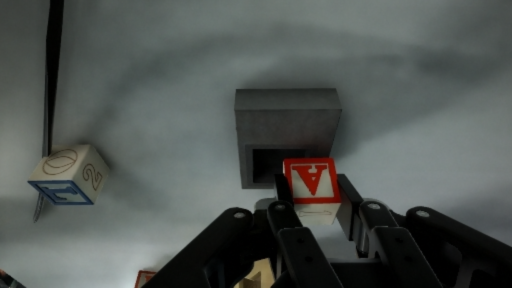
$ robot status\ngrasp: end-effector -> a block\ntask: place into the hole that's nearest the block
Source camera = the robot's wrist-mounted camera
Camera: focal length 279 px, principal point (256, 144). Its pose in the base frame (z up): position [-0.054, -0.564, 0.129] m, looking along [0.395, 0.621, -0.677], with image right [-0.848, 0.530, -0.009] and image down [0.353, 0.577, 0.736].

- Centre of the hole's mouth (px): (280, 167)
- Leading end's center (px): (306, 171)
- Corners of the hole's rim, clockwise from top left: (251, 148), (311, 148), (304, 183), (253, 183)
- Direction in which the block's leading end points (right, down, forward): [0.00, -0.79, 0.62]
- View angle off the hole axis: 52°
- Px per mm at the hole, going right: 1.6
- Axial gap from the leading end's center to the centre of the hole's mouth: 2 mm
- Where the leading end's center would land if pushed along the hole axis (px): (305, 169)
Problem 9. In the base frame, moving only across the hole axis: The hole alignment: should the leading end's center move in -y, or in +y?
-y
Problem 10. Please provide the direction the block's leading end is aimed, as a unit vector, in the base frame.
[-0.03, -0.07, -1.00]
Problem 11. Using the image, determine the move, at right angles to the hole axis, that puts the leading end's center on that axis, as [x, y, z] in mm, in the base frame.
[13.3, -10.4, 0.0]
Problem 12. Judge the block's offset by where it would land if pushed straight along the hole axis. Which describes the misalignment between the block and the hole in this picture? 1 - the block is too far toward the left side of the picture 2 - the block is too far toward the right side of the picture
2
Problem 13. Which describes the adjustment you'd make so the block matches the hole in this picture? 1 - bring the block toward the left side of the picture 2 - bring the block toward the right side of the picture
1
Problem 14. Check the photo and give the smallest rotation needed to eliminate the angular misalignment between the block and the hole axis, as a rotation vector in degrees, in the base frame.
[4, -2, 0]
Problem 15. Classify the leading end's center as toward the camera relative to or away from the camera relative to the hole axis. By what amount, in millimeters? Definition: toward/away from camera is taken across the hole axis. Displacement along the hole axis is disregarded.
Away, 4 mm
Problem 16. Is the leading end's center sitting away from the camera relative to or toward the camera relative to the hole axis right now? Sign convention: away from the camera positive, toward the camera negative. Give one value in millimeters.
4
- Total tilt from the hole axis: 5°
